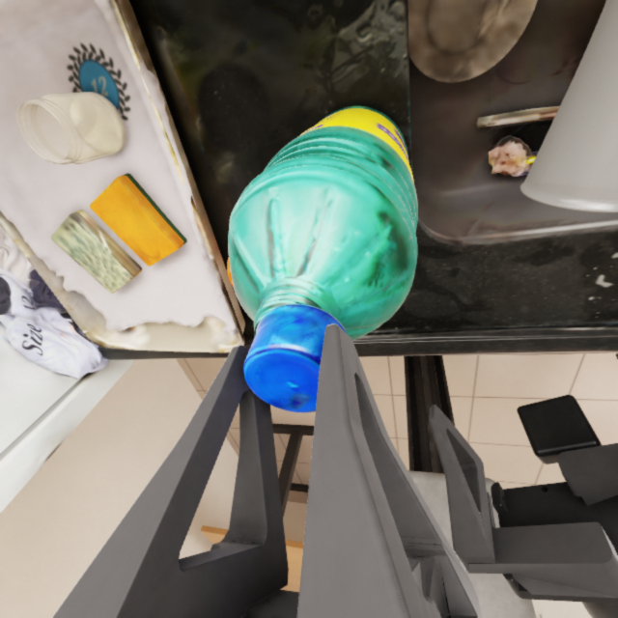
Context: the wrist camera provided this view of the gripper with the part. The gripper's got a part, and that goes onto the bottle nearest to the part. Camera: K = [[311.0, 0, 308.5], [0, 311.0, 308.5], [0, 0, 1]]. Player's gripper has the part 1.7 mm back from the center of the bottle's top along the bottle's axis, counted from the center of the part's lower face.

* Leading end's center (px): (303, 340)
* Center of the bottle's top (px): (287, 341)
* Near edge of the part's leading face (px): (316, 306)
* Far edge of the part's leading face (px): (292, 369)
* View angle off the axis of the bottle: 46 degrees
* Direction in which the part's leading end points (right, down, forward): [0.19, -0.59, 0.78]
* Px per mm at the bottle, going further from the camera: 1.8
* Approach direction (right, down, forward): [0.20, -0.59, 0.78]
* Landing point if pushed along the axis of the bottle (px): (304, 337)
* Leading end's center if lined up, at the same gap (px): (285, 344)
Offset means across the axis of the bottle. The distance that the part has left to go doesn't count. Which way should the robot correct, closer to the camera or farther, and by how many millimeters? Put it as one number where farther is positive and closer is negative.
+4.8 mm
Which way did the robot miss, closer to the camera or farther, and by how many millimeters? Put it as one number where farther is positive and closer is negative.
-4.8 mm
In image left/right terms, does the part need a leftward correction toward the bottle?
Yes
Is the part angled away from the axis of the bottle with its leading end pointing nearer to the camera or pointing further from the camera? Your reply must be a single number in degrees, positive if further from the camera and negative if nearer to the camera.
0
